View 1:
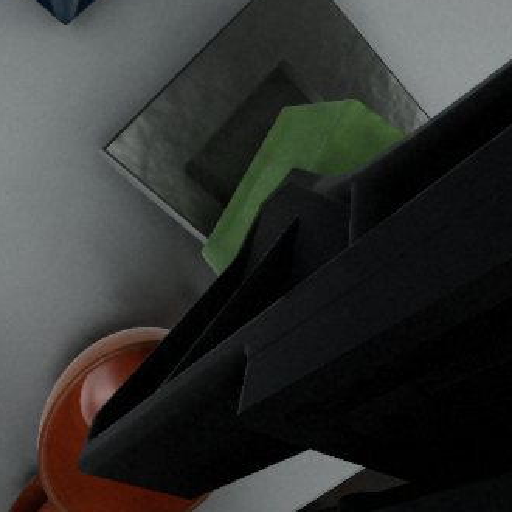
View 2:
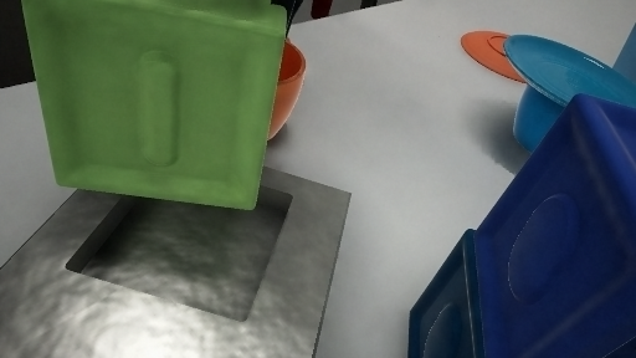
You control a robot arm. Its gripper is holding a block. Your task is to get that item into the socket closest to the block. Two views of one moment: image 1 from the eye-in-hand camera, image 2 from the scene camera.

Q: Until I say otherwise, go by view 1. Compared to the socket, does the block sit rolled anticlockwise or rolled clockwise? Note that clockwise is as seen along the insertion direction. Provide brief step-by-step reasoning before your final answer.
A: Across its leading end, its midline runs from (271, 287) to (349, 145)
Matched to the socket, that would run from (256, 278) to (362, 157)
So it's rolled about 13° anticlockwise
So: Anticlockwise
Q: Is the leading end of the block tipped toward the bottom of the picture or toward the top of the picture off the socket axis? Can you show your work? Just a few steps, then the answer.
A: Leading end at (310, 215)
10 mm back along its center line: (321, 220)
If it were straight, that would be at (323, 217)
The difference has a component of 3.3 px toward the bottom of the picture
At about 3.11 px/mm, that's 3.3 / 3.11 = 1.1 mm
Its back end leans asin(1.1 / 10) = 6° that way, so its leading end points toward the top of the picture
So: Up
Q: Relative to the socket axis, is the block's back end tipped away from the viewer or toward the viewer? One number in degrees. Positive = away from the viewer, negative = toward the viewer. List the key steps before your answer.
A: Leading end at (310, 215)
10 mm back along its center line: (321, 220)
If it were straight, that would be at (323, 217)
The difference has a component of 1.8 px toward the viewer
At about 2.8 px/mm, that's 1.8 / 2.8 = 0.6 mm
Its back end leans asin(0.6 / 10) = 3° that way, so its leading end points away from the viewer
So: -3
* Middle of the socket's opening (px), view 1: (289, 164)
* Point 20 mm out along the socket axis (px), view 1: (312, 162)
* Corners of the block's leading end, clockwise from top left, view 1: (284, 103), (406, 183), (334, 317), (199, 253)
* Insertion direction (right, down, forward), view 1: [-0.47, -0.03, 0.88]
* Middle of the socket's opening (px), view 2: (195, 226)
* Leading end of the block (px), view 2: (179, 149)
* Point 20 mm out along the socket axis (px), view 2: (195, 184)
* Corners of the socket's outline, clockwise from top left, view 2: (158, 153), (293, 195), (244, 325), (62, 267)
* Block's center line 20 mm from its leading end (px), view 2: (181, 95)
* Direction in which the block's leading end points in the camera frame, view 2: [-0.21, 0.79, 0.57]
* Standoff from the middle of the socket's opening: 19.1 mm
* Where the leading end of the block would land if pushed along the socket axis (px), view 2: (180, 189)
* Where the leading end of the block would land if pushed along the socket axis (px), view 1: (288, 213)
